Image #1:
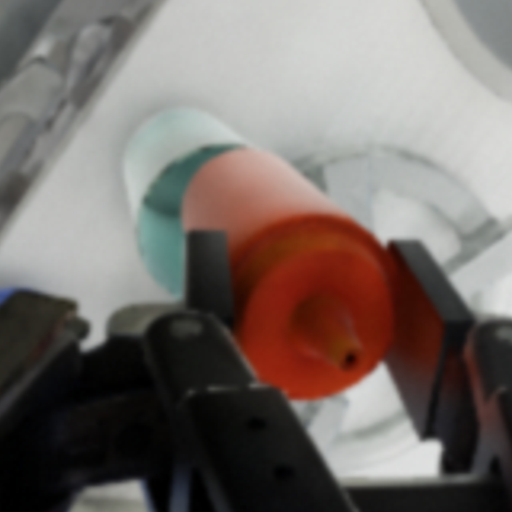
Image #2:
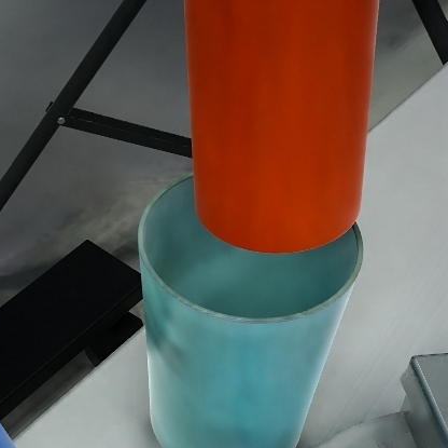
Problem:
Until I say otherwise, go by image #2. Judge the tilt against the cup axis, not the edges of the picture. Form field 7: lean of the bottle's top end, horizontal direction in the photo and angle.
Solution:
Left, 6°

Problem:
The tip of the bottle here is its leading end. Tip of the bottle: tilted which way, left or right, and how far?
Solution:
6° to the right

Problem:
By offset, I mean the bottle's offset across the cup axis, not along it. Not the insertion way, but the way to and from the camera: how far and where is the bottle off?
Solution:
6 mm too far from the camera

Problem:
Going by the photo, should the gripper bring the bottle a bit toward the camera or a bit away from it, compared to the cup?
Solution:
A bit toward the camera, 6 mm.

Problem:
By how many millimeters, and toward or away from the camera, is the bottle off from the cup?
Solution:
6 mm away from the camera.

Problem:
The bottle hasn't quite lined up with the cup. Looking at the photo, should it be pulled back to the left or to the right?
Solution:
It should be pulled back to the left.

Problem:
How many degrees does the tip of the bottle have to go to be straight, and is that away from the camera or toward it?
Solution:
6°, away from the camera
